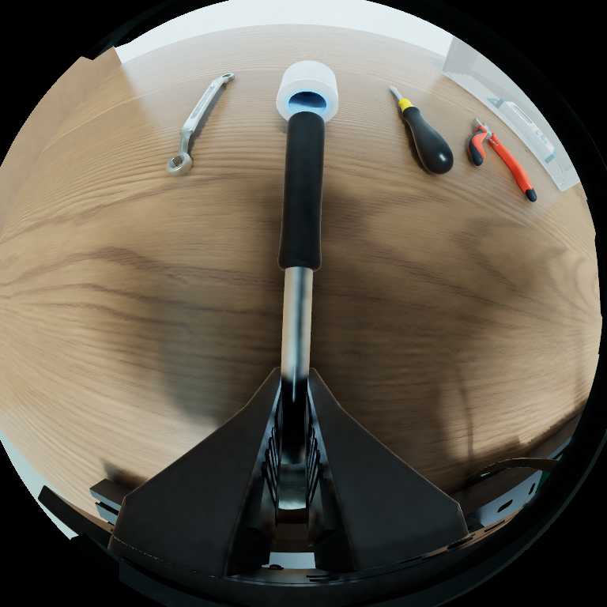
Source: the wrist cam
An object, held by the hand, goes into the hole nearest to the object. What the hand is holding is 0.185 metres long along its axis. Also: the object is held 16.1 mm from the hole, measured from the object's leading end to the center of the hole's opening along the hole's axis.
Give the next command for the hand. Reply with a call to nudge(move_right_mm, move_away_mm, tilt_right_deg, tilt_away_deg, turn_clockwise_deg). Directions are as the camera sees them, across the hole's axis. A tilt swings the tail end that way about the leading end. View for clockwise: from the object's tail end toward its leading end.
nudge(-0.2, -1.1, 0, -5, 0)

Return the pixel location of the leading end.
[306, 119]

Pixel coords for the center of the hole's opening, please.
[307, 104]

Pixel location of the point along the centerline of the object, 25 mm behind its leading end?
[304, 150]

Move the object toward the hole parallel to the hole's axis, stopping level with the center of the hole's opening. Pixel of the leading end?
[307, 105]

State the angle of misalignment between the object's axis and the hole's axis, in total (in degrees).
5
